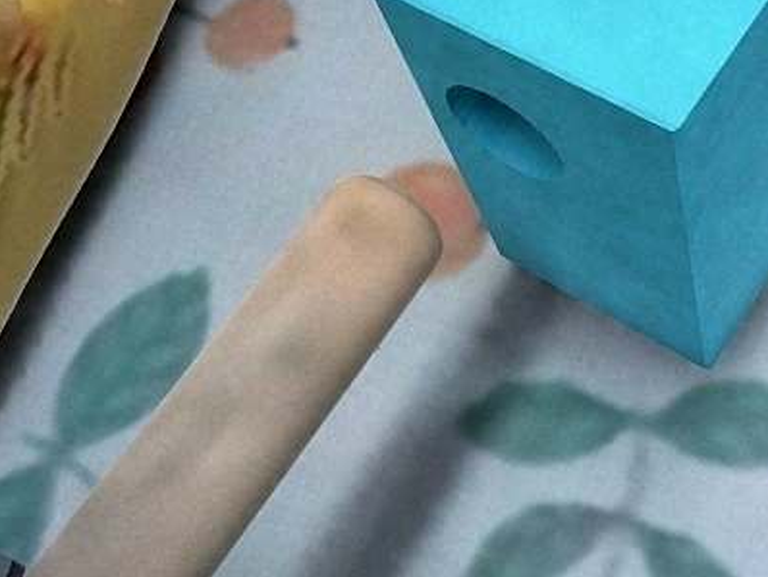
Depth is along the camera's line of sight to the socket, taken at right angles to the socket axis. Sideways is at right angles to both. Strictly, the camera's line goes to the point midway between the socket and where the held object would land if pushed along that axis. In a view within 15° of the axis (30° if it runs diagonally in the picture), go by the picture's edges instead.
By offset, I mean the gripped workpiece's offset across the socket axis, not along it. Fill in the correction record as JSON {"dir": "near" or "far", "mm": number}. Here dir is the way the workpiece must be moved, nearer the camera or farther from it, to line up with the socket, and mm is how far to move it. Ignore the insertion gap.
{"dir": "near", "mm": 6.9}
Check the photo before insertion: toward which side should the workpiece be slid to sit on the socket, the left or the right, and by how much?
The right, 5.0 mm
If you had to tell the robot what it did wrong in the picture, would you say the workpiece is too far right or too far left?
I'd say it's too far left.
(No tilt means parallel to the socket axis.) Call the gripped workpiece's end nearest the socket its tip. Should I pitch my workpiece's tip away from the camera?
No.
